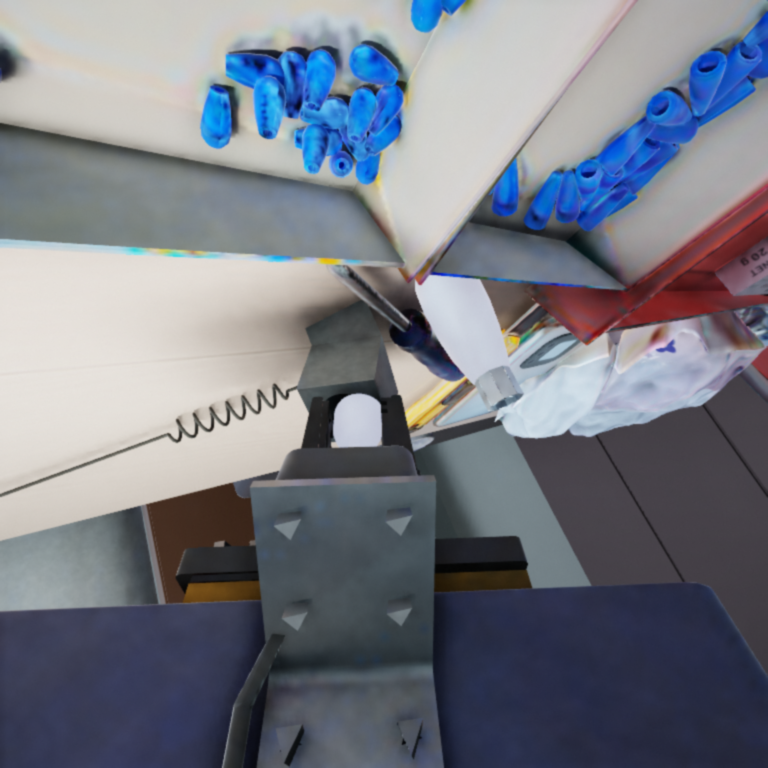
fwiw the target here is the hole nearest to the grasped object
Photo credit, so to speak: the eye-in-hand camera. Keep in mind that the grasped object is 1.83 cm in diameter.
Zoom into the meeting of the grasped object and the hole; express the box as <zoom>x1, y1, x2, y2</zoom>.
<zoom>290, 370, 440, 520</zoom>
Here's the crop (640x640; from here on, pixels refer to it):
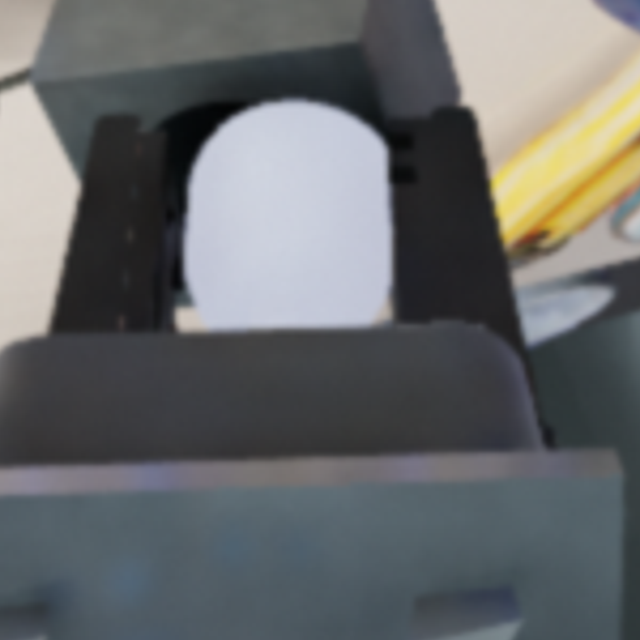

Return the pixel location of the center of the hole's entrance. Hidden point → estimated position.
[243, 180]

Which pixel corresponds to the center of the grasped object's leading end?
[297, 185]

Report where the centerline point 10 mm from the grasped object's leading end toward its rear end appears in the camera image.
[289, 258]

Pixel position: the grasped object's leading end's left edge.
[192, 167]

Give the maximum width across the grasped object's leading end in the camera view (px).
211 px

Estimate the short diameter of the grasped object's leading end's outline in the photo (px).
168 px

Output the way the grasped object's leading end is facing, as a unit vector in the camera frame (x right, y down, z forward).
[0.01, -0.55, 0.84]

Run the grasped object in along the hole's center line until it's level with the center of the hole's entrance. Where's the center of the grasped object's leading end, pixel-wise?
[300, 164]

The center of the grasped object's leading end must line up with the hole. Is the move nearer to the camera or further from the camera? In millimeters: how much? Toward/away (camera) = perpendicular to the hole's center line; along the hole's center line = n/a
further, 3.3 mm

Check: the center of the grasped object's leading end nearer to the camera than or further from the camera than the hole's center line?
nearer

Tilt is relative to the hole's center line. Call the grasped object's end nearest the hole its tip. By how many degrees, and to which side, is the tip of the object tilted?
3° to the left

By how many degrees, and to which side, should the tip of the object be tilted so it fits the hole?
3° to the right

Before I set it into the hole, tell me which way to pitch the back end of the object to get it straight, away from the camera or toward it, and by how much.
Away from the camera by 9°

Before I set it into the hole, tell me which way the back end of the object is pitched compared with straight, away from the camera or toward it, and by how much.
Toward the camera by 9°

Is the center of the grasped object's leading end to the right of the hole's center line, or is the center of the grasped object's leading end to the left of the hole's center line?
right

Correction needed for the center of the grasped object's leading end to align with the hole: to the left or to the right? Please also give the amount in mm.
left, 4.7 mm
